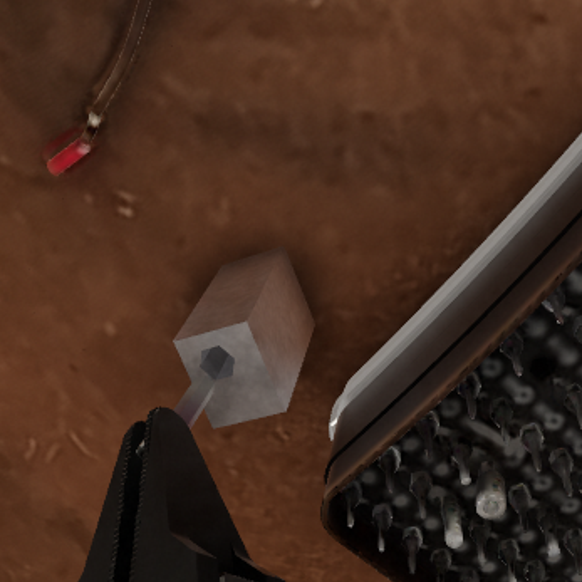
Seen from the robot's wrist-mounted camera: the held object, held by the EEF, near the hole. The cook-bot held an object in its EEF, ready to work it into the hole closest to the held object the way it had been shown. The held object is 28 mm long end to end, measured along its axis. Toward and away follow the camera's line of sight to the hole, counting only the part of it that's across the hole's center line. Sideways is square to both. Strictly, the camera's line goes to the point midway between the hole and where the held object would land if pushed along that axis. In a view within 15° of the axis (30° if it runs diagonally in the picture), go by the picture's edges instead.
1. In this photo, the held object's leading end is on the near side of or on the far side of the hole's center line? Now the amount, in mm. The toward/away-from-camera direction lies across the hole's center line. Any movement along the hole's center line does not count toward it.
4.1 mm to the far side
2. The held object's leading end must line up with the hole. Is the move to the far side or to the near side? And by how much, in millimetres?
4.1 mm to the near side
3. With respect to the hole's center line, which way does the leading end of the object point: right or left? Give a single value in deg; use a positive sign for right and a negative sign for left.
3
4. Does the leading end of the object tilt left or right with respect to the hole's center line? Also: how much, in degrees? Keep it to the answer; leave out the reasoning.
3° right
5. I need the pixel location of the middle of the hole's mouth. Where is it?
[217, 363]
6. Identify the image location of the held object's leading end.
[204, 385]
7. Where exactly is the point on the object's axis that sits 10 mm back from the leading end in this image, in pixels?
[188, 409]
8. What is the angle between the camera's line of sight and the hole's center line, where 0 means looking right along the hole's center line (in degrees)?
31
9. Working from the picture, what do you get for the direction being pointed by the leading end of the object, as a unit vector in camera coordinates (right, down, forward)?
[0.34, -0.23, 0.91]
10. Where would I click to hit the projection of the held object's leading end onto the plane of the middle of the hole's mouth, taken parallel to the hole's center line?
[208, 378]
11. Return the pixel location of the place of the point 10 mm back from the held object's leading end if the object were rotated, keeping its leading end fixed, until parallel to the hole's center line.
[190, 410]
